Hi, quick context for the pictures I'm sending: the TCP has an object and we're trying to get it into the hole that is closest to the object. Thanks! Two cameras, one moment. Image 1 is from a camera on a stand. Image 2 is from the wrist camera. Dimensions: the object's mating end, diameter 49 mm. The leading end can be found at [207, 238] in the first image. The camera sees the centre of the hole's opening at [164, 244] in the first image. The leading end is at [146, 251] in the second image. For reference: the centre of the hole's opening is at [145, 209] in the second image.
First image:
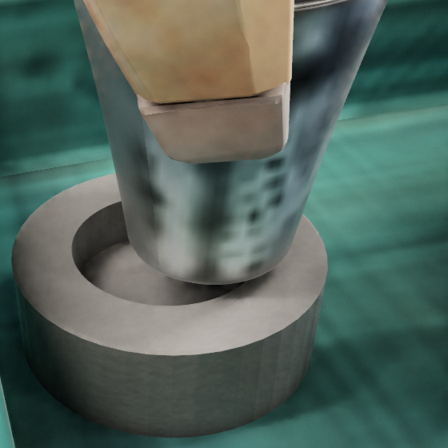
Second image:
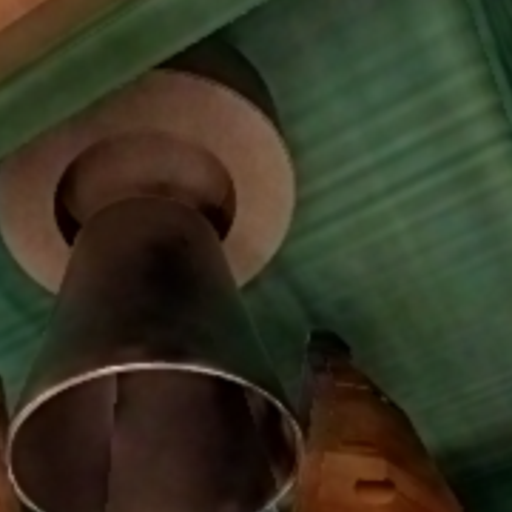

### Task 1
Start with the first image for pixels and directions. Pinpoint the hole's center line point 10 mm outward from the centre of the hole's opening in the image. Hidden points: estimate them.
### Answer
[164, 216]

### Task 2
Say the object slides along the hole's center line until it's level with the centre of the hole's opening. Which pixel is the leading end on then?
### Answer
[207, 251]

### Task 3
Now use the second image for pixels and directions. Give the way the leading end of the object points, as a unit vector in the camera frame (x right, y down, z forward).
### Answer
[-0.03, -0.69, 0.72]

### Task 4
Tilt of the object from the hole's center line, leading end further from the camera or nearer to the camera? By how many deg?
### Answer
0°

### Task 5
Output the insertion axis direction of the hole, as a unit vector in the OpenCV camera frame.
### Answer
[-0.04, -0.69, 0.72]

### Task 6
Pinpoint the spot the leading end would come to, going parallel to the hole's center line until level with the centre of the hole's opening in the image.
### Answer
[146, 242]

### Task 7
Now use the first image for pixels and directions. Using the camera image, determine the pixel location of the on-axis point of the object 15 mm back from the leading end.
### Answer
[210, 193]

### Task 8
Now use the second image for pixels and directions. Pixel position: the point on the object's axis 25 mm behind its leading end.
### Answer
[148, 309]

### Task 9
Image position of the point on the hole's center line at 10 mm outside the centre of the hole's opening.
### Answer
[146, 230]

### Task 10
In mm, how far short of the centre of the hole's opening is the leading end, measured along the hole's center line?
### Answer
5 mm

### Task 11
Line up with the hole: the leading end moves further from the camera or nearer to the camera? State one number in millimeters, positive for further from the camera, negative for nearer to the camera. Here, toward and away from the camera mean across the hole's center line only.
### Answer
-12
